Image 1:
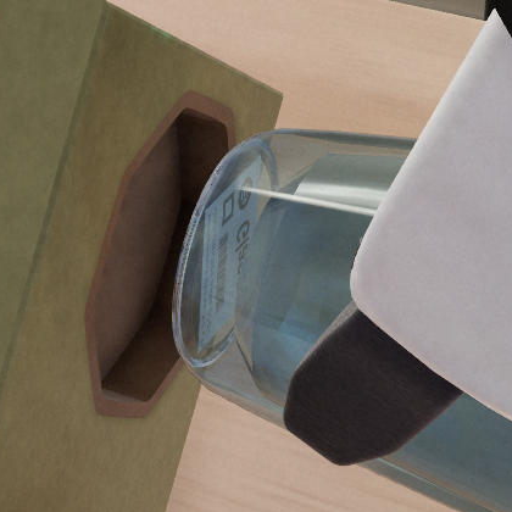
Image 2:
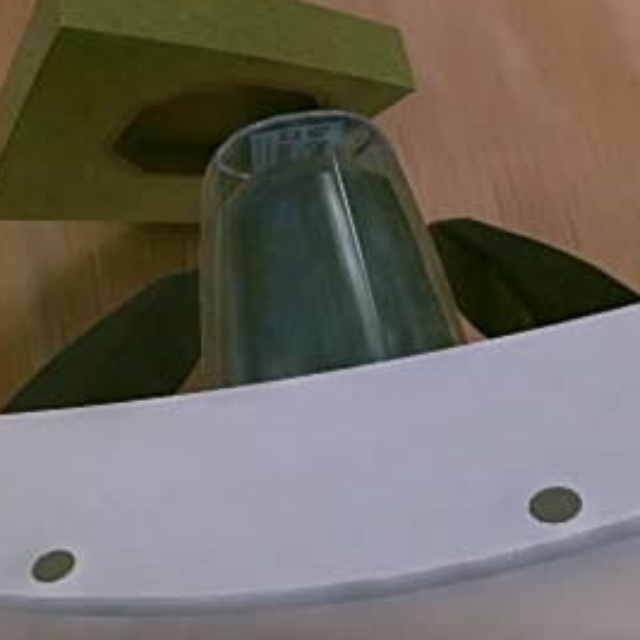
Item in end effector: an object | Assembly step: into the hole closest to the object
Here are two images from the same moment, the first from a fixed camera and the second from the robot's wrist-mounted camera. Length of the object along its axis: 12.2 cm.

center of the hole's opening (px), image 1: x=166, y=258
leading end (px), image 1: x=222, y=252
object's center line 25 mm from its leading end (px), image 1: x=339, y=285
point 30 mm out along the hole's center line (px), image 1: x=311, y=300
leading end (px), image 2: x=293, y=145
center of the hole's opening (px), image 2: x=220, y=136
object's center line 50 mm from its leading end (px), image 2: x=328, y=315
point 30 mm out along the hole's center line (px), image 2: x=237, y=240
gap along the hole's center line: 2.6 mm
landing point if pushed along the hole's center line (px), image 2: x=292, y=137
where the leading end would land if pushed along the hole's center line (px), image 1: x=210, y=249
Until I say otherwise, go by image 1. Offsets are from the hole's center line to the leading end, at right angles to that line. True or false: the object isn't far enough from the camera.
False
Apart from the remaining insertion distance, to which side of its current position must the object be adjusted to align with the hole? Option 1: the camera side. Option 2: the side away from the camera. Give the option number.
1
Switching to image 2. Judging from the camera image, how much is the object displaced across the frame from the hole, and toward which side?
19.9 mm toward the right
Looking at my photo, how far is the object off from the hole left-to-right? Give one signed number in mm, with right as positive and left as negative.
+19.9 mm
